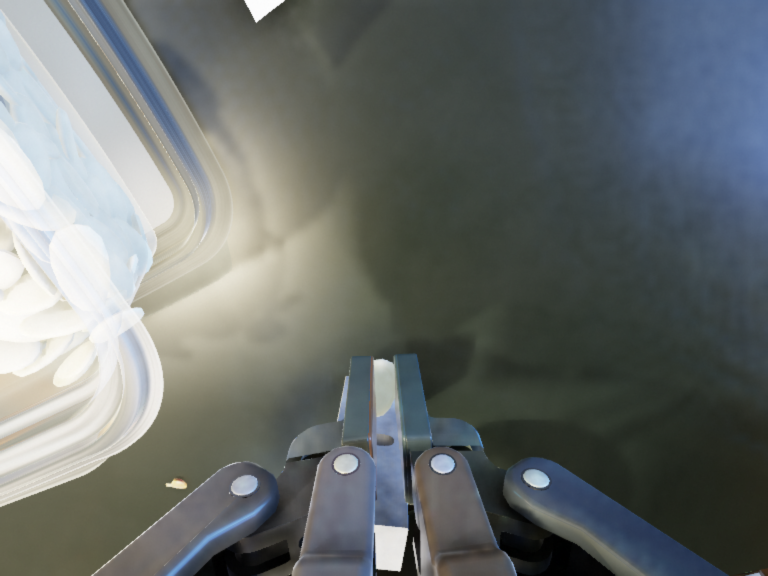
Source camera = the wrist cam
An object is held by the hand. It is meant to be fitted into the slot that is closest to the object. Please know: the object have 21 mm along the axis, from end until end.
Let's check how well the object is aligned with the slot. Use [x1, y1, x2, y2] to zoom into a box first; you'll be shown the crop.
[330, 350, 450, 470]
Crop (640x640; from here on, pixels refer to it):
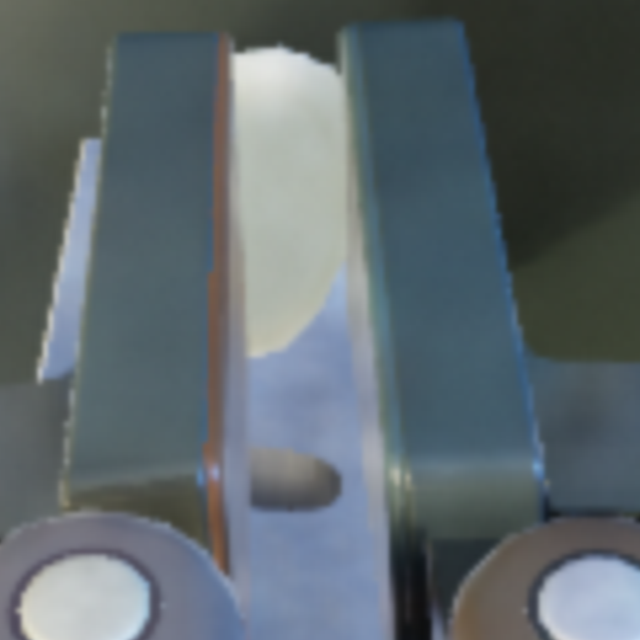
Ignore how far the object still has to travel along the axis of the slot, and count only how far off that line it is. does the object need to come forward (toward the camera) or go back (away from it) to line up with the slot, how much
forward, 0.8 mm
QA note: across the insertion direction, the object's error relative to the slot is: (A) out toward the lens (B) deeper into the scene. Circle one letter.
B
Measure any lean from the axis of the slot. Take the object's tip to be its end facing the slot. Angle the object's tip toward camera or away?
away
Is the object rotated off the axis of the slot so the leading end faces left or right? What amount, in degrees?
0°
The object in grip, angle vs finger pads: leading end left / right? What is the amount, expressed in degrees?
6° left
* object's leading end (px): [242, 355]
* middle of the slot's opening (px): [228, 474]
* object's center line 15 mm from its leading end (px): [268, 138]
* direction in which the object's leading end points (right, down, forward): [-0.10, 0.93, 0.36]
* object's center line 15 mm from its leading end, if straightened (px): [264, 156]
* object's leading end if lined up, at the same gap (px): [240, 365]
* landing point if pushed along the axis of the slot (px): [230, 464]
